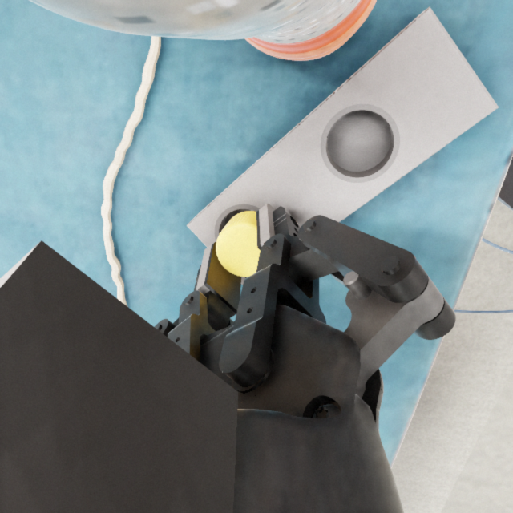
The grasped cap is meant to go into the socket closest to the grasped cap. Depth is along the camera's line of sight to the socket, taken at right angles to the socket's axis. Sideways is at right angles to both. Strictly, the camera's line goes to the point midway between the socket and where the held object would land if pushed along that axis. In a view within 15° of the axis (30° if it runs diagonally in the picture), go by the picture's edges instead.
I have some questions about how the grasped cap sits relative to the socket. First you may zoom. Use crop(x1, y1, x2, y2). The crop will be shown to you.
crop(170, 160, 300, 290)
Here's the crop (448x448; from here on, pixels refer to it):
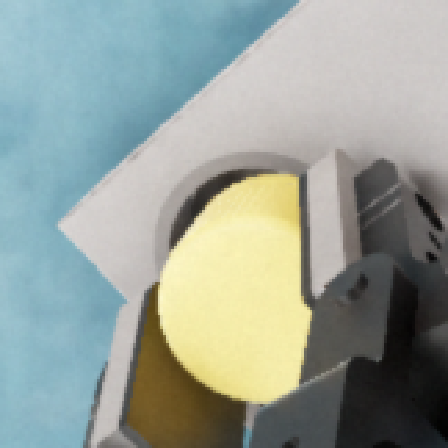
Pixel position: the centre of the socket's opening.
(262, 260)
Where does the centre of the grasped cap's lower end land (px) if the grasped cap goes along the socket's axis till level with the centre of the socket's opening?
(285, 260)
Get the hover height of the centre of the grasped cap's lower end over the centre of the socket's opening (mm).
3.0 mm
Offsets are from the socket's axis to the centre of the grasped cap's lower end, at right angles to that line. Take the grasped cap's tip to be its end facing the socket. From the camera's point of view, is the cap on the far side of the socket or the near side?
The near side
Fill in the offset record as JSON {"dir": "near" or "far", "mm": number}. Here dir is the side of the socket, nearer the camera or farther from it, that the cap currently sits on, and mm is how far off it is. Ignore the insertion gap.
{"dir": "near", "mm": 2.0}
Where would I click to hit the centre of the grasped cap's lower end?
(281, 267)
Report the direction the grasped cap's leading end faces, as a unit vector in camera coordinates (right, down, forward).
[0.17, -0.36, 0.92]
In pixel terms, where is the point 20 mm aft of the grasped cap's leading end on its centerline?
(254, 312)
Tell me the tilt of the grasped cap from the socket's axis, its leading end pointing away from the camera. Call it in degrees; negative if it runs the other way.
+4.3
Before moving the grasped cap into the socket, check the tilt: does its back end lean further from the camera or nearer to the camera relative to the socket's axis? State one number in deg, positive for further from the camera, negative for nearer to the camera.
-4.3
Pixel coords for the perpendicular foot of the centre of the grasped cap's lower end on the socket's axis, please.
(258, 268)
